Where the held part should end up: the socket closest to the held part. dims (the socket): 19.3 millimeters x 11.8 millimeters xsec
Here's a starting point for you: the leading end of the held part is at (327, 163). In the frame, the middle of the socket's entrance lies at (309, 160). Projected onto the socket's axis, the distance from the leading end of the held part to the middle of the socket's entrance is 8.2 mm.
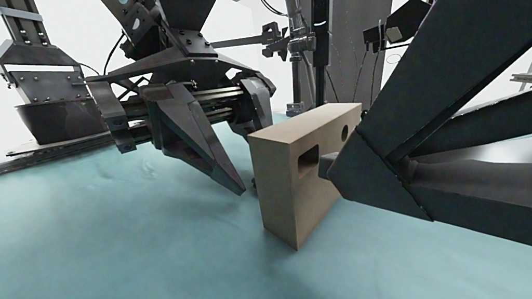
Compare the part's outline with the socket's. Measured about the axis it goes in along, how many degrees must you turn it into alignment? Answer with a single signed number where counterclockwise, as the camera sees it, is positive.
+15 degrees
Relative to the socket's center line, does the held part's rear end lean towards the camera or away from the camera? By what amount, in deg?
towards, 2°
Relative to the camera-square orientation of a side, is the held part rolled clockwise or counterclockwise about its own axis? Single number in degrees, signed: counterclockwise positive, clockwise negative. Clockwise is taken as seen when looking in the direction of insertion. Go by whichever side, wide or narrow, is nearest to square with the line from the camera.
15
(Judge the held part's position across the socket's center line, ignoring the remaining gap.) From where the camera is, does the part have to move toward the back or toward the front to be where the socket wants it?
front
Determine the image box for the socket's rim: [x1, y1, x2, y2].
[297, 142, 318, 180]
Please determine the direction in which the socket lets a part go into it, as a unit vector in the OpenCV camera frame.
[-0.71, -0.18, 0.68]
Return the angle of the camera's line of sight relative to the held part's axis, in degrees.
66°
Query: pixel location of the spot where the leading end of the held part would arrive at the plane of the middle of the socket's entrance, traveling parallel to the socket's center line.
(311, 159)
